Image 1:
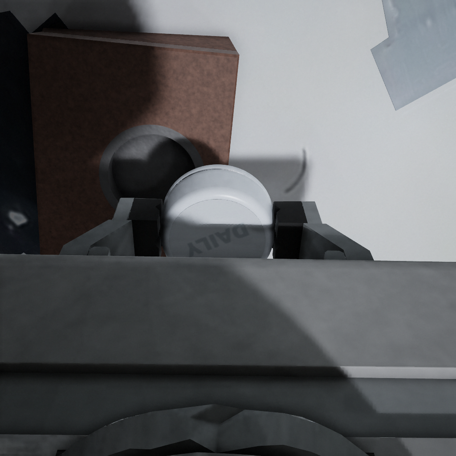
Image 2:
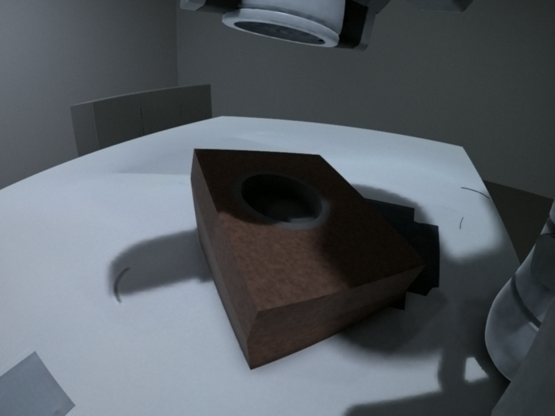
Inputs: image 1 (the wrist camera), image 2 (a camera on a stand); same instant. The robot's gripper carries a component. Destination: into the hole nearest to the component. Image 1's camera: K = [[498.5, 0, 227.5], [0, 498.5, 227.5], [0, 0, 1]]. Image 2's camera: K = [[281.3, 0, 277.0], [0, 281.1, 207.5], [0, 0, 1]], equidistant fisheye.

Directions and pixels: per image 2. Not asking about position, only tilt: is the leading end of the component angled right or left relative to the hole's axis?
Right
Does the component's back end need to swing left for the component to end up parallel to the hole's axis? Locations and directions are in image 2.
No
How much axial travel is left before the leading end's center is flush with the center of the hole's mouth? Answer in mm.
80 mm
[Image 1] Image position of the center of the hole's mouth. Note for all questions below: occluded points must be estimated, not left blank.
(152, 177)
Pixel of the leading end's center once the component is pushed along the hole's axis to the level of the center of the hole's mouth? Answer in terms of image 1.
(215, 155)
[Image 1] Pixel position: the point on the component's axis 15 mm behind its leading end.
(217, 235)
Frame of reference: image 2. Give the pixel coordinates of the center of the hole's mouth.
(282, 195)
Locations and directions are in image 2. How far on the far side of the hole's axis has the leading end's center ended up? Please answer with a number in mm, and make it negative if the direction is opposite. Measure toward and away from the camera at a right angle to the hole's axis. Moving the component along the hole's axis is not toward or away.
-28
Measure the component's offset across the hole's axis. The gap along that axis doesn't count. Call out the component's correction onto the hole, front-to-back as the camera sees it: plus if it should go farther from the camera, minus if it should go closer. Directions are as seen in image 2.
+28 mm
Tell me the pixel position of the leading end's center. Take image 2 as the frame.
(279, 32)
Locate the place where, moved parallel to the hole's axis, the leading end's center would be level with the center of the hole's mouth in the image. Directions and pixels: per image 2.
(234, 215)
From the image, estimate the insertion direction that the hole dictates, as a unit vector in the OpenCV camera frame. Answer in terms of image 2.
[-0.25, 0.80, 0.55]
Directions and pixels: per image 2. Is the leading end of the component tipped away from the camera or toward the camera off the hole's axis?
Toward
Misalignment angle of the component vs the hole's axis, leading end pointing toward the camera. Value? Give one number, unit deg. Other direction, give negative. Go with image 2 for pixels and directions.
7
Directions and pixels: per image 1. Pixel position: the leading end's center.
(217, 214)
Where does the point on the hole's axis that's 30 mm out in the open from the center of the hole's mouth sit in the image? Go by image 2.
(298, 146)
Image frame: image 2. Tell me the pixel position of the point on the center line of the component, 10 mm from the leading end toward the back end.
(285, 6)
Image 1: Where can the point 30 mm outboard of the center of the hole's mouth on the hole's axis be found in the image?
(145, 197)
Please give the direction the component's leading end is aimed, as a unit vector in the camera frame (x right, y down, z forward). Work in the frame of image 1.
[-0.01, -0.52, 0.86]
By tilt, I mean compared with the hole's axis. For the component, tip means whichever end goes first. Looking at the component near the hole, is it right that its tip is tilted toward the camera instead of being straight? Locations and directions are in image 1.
Yes
